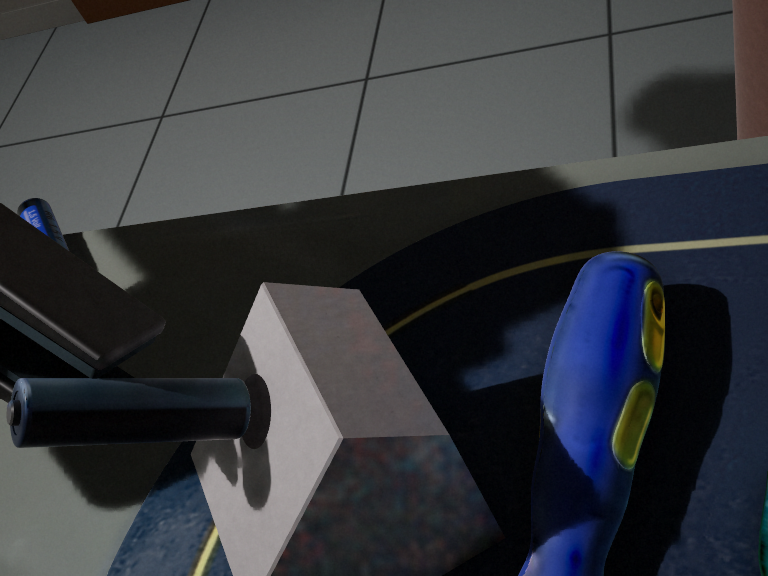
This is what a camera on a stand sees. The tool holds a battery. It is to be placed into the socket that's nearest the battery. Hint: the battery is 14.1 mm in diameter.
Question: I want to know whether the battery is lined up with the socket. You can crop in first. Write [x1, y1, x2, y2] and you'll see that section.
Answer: [0, 220, 340, 560]
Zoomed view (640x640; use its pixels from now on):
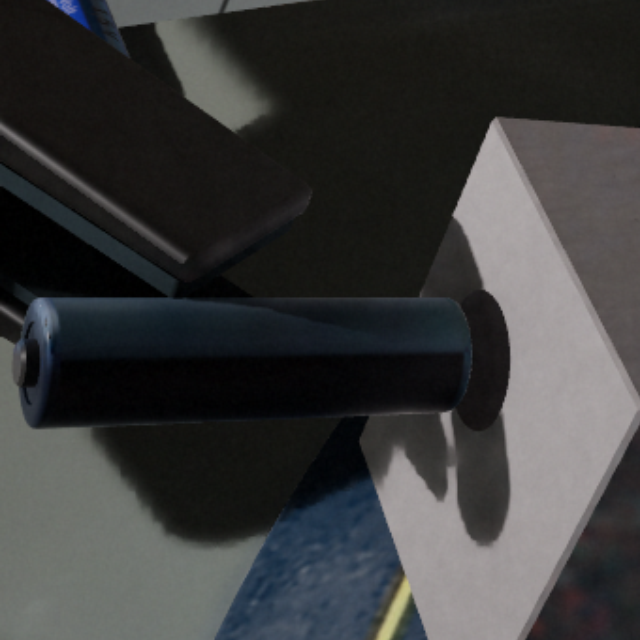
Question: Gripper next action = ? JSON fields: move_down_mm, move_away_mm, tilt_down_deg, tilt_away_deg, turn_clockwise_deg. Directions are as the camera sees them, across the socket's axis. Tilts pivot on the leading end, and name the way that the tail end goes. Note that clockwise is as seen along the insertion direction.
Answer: {"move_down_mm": 0.7, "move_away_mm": -2.1, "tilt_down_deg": -1, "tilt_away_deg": 0, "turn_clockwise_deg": 0}
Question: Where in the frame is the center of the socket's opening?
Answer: [478, 360]
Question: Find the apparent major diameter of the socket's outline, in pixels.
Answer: 141 px
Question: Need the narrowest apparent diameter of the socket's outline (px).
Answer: 62 px
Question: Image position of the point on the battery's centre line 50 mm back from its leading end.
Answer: [21, 363]
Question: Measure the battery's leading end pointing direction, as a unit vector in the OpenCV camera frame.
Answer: [0.82, 0.06, 0.56]
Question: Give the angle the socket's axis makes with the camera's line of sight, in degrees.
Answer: 64°
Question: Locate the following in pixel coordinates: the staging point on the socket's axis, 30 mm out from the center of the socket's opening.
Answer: [238, 362]
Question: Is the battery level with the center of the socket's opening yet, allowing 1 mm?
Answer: No
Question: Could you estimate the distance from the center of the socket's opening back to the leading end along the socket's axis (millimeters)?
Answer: 3 mm
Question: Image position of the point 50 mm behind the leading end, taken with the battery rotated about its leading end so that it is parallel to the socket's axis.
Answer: [21, 358]
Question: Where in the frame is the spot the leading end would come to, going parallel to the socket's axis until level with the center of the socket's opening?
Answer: [470, 354]
